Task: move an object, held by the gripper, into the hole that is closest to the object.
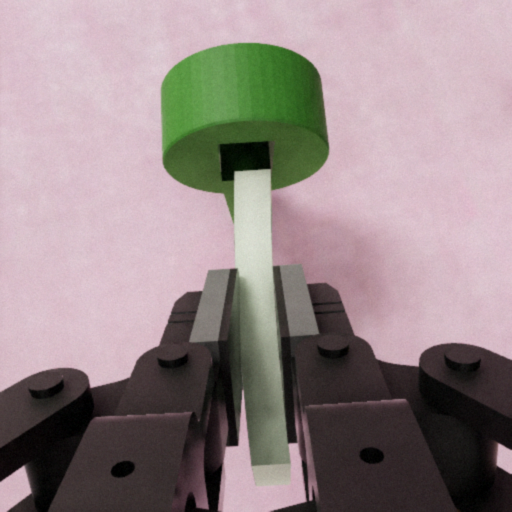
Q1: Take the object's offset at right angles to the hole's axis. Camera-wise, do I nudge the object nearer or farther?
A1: nearer

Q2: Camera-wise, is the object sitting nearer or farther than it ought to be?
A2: farther

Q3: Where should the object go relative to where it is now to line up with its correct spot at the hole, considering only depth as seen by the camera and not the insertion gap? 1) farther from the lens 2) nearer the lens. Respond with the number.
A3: 2

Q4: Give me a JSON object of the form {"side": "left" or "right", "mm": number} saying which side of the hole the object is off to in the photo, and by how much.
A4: {"side": "right", "mm": 1.5}

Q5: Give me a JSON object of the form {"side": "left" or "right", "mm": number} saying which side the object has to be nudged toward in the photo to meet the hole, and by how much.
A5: {"side": "left", "mm": 1.5}

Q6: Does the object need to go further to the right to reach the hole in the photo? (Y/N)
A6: N

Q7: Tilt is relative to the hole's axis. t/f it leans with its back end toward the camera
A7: true

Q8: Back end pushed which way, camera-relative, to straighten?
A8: Away from the camera.

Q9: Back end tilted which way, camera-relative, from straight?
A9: Toward the camera.
